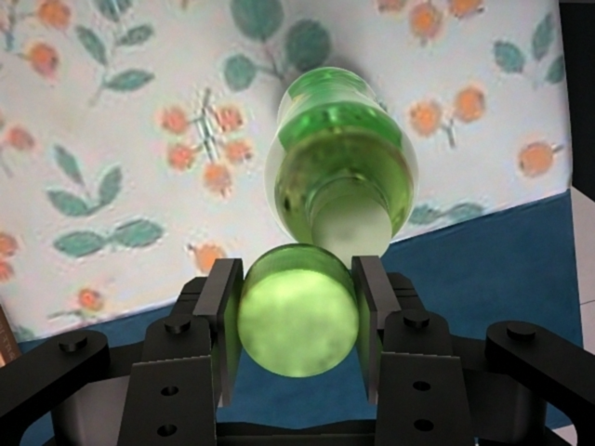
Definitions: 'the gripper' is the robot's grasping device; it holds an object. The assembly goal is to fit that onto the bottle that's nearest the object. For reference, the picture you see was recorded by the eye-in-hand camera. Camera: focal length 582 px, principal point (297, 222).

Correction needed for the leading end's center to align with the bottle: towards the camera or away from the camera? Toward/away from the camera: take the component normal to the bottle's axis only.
Towards

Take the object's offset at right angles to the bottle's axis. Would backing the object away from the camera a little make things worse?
Yes

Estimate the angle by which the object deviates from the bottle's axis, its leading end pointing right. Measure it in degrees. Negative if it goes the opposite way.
-1
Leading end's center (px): (298, 295)
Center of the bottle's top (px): (351, 232)
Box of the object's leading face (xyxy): [241, 242, 354, 345]
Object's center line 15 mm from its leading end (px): (298, 322)
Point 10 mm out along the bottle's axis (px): (354, 245)
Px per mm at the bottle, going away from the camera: 3.0
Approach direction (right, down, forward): [0.02, -0.36, 0.93]

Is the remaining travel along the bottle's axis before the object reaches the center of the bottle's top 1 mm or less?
No
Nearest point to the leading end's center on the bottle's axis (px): (359, 277)
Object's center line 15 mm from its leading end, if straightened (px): (297, 325)
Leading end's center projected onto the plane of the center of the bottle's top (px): (299, 249)
